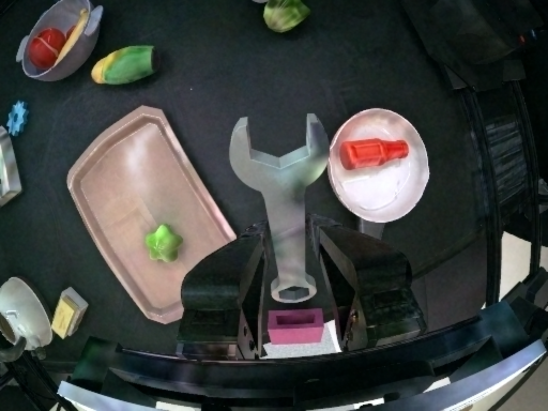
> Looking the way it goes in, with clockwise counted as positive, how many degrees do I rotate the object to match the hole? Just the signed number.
+3
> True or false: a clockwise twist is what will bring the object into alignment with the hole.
True
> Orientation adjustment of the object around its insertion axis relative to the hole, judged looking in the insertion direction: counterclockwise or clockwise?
clockwise
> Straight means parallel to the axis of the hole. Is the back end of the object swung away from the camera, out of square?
No
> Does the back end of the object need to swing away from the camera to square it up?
Yes
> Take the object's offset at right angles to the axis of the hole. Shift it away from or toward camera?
Toward
